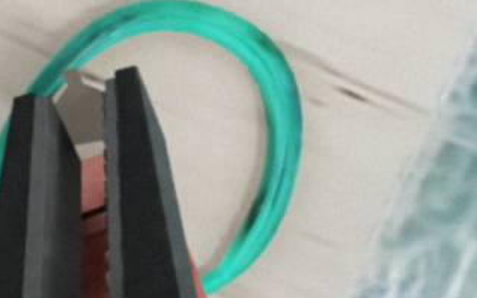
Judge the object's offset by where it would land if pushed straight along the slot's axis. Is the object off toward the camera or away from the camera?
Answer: toward the camera
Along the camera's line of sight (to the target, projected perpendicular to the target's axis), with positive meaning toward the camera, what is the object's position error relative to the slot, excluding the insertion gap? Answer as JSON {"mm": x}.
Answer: {"mm": 2.0}
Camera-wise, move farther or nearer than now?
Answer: Farther
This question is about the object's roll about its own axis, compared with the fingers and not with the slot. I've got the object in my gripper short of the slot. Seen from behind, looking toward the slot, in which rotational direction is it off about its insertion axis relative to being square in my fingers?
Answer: Clockwise
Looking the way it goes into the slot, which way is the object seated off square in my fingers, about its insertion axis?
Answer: Clockwise
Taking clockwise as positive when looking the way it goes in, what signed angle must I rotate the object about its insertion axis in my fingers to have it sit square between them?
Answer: -6°
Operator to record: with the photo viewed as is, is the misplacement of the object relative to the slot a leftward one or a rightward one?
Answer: Rightward
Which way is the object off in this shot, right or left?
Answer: It's off to the right.
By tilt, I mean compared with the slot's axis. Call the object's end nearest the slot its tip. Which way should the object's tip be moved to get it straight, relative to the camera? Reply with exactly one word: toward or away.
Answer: toward
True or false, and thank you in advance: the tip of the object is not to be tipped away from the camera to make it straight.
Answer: True
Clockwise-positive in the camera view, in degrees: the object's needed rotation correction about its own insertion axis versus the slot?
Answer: -18°
